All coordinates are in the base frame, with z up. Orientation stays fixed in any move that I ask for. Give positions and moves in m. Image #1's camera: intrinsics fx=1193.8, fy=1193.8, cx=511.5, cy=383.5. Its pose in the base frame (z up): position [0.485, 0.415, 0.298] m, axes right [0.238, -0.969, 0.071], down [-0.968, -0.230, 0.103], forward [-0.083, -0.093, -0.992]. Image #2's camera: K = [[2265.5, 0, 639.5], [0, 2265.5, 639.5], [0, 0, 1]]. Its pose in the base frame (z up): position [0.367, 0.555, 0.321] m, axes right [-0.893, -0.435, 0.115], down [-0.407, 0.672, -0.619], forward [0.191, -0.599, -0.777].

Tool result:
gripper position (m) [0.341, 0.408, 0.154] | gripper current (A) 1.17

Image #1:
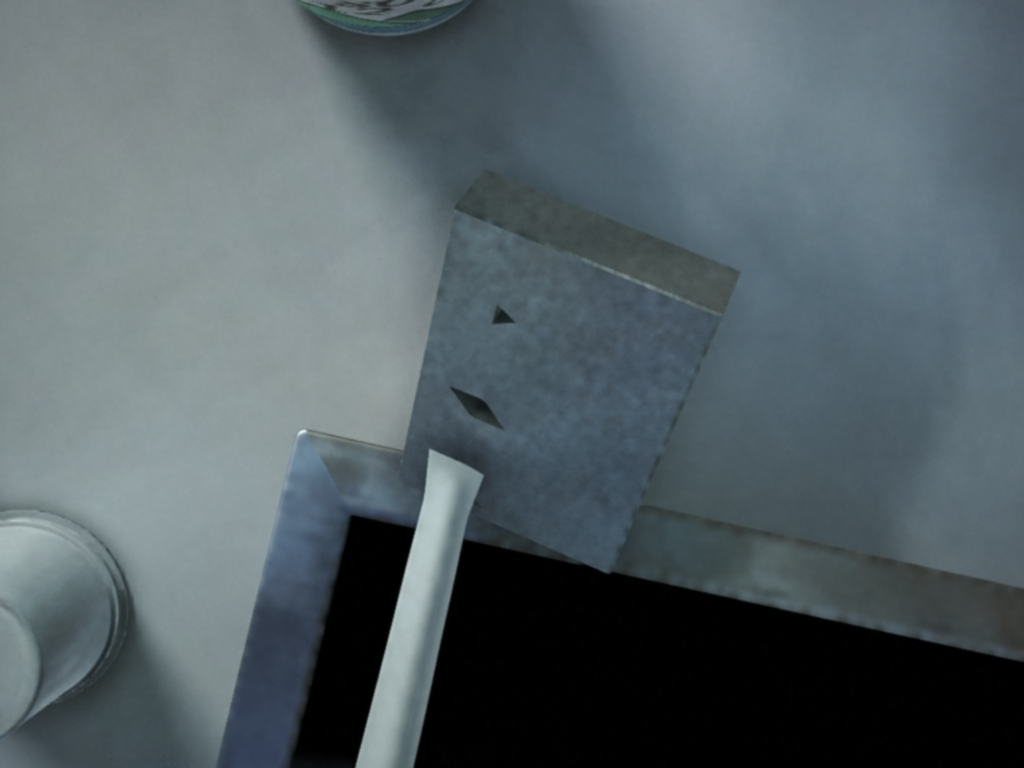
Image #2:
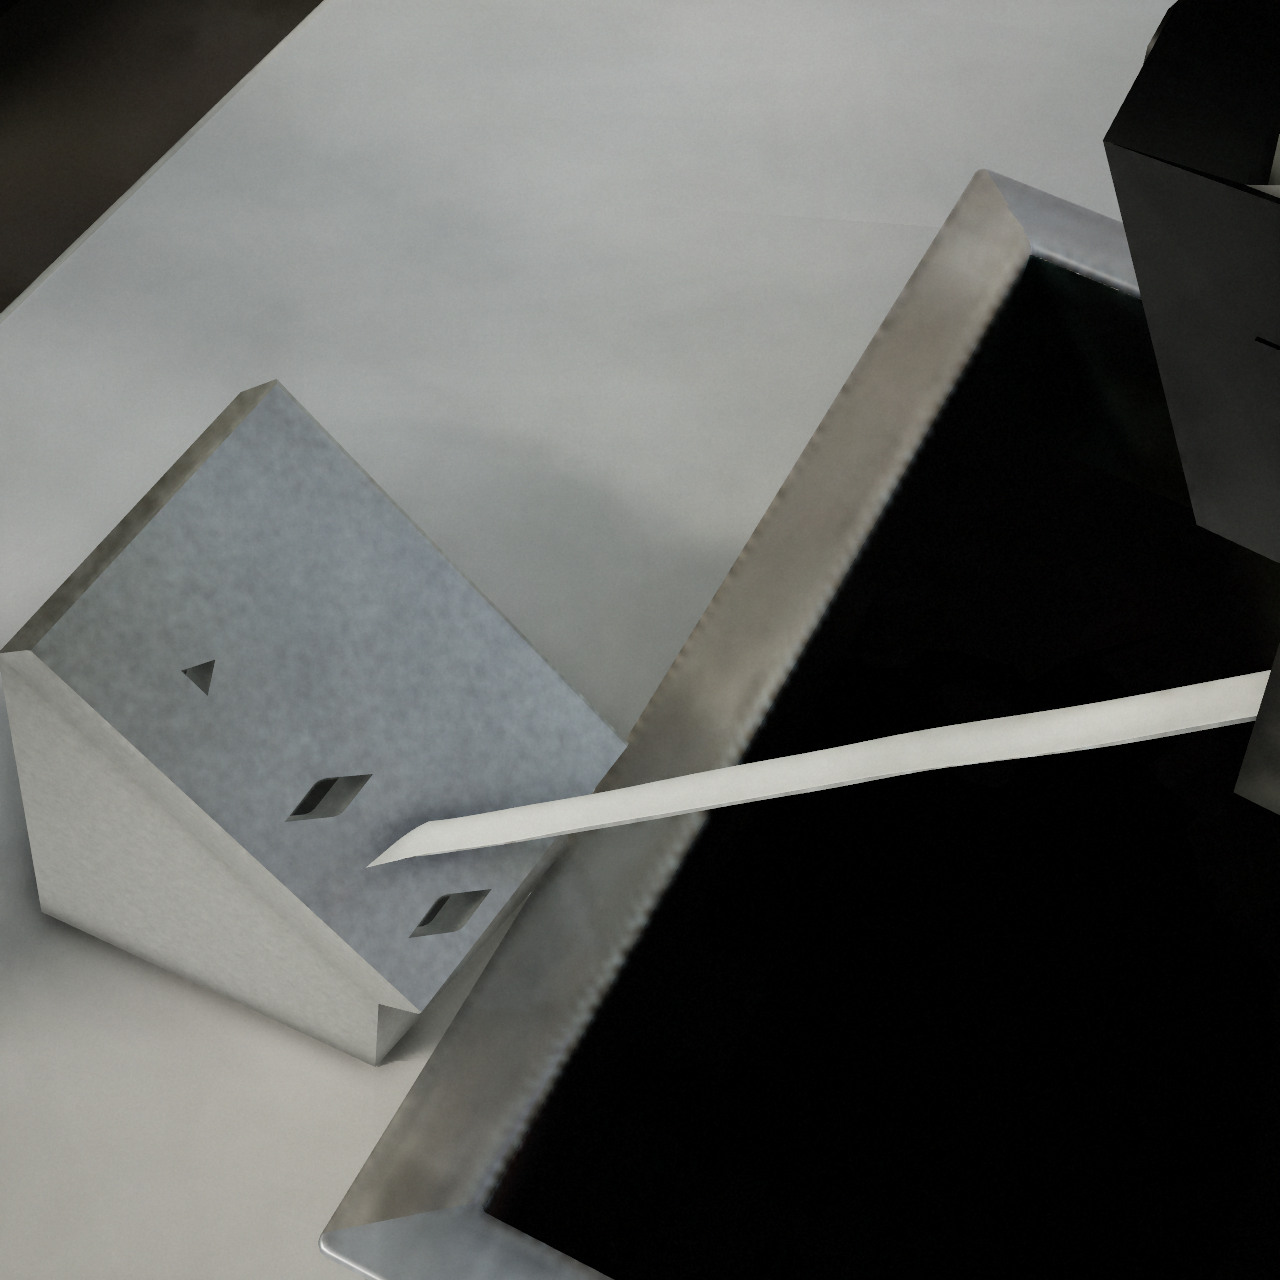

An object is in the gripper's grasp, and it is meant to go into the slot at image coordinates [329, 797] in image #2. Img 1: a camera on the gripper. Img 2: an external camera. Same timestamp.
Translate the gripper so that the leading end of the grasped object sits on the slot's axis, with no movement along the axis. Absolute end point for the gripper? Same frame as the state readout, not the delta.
[0.349, 0.409, 0.160]
